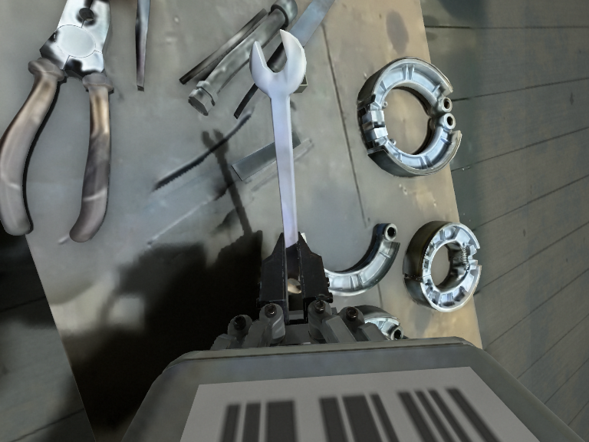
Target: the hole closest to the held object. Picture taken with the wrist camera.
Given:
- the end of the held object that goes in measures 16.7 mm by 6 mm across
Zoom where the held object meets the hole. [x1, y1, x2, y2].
[230, 180, 390, 340]
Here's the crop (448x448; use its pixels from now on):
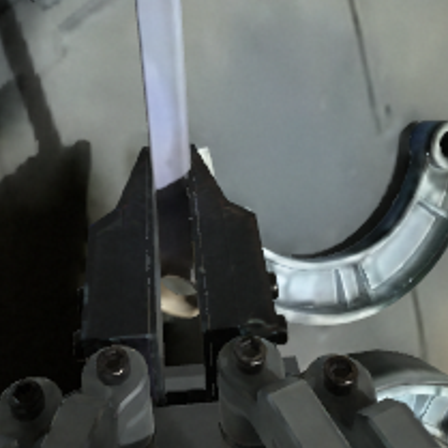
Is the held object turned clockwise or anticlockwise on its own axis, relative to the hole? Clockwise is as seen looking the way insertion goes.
clockwise
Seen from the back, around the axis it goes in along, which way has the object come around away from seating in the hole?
Clockwise
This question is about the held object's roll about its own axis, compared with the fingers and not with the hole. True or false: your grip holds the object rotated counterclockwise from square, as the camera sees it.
False
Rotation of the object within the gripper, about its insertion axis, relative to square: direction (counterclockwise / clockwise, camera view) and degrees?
clockwise, 17°
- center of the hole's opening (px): [186, 390]
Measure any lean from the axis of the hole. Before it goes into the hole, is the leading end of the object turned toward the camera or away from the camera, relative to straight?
away
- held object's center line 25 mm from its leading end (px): [174, 236]
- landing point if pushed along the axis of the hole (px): [186, 386]
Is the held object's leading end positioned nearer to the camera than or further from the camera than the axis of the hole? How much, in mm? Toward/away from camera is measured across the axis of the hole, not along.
further, 1.6 mm
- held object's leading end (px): [179, 309]
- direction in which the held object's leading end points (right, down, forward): [0.05, 0.84, 0.54]
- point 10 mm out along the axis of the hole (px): [184, 362]
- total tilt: 9°
